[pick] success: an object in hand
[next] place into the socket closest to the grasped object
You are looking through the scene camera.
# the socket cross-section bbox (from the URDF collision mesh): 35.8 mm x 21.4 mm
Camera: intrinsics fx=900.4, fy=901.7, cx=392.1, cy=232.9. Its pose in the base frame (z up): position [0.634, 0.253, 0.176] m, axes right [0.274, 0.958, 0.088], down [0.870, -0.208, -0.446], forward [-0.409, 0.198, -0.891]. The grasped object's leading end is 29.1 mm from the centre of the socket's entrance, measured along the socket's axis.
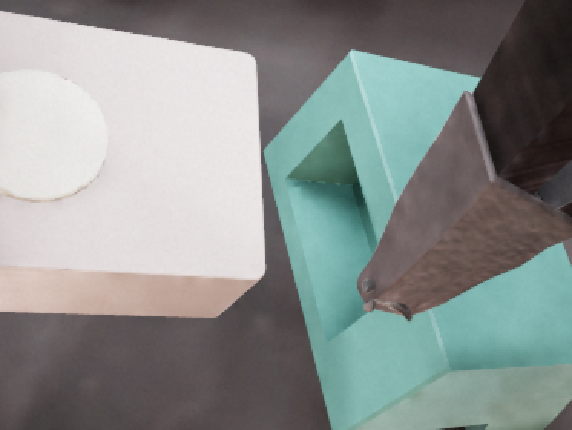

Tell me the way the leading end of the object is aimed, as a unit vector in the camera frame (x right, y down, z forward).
[0.89, 0.07, 0.45]
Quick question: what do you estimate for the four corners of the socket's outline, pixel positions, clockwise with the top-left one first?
[341, 118], [392, 293], [326, 343], [284, 178]
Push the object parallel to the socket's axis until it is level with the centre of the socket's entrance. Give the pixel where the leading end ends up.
[388, 202]
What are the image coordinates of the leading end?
[238, 189]
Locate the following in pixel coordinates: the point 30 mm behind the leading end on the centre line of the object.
[26, 168]
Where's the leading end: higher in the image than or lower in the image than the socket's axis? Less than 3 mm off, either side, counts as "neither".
higher
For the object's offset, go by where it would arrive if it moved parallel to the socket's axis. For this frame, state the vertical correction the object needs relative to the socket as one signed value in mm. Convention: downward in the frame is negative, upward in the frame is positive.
-5.8 mm
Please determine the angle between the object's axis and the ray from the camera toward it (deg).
72.9°
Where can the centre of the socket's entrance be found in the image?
[334, 231]
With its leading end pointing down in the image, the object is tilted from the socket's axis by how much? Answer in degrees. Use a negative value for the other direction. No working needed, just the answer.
+0.7
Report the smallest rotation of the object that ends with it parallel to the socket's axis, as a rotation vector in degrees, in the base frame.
[-10, 4, 6]
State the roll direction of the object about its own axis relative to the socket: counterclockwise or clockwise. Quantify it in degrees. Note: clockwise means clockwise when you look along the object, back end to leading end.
clockwise, 9.8°
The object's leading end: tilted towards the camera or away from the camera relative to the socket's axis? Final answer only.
towards
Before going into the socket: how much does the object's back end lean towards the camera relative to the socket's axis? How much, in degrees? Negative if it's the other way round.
-11.8
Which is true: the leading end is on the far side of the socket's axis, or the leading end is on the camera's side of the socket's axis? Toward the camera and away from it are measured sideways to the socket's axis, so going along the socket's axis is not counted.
camera's side
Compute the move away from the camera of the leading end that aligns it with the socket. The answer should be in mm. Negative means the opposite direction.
+15.7
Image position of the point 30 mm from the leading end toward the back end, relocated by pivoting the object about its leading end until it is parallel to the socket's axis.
[35, 170]
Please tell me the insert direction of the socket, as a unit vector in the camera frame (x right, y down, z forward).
[0.78, 0.05, 0.63]
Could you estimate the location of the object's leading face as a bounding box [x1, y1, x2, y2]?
[216, 54, 266, 318]
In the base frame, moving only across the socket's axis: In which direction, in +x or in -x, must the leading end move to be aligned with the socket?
-x
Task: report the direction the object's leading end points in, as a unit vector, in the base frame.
[0.12, 0.93, -0.36]
